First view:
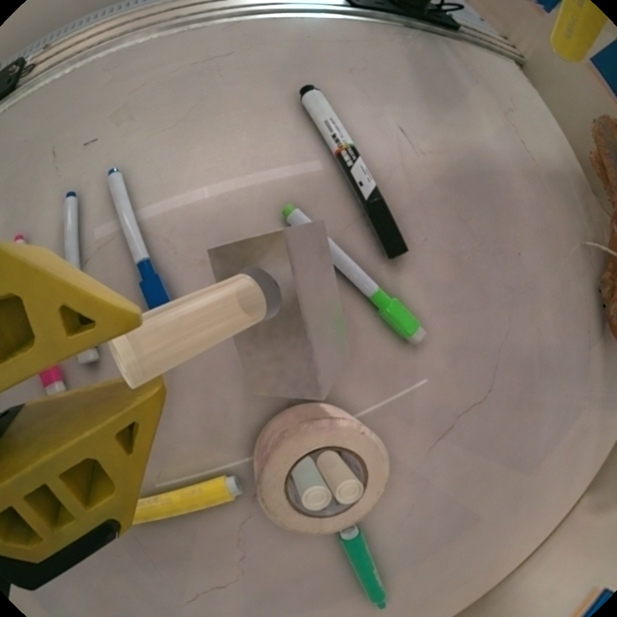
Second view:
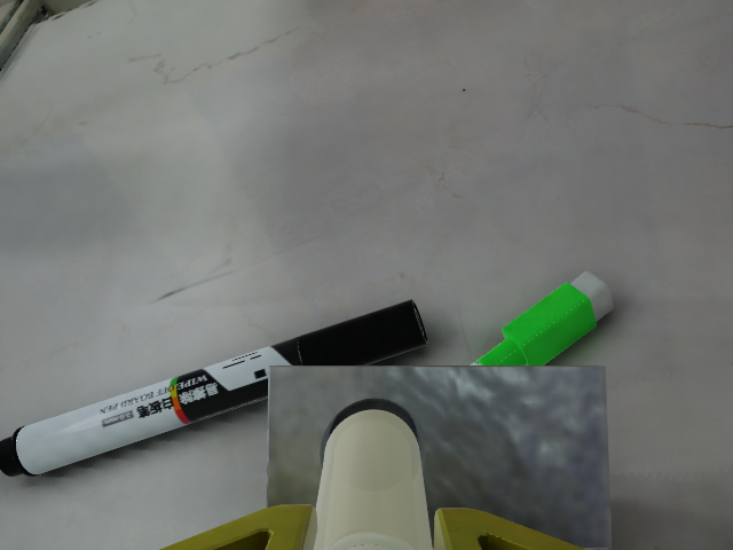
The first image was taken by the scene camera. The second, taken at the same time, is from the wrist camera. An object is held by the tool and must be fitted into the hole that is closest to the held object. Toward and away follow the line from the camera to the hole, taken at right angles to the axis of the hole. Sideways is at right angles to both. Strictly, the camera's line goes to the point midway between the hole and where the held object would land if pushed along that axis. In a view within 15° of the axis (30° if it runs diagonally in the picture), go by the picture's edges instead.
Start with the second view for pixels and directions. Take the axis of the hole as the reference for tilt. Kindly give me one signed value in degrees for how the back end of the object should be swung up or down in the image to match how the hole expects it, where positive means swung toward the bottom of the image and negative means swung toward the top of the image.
-16°

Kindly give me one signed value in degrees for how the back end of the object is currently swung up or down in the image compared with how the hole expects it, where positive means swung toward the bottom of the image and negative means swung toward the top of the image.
+16°
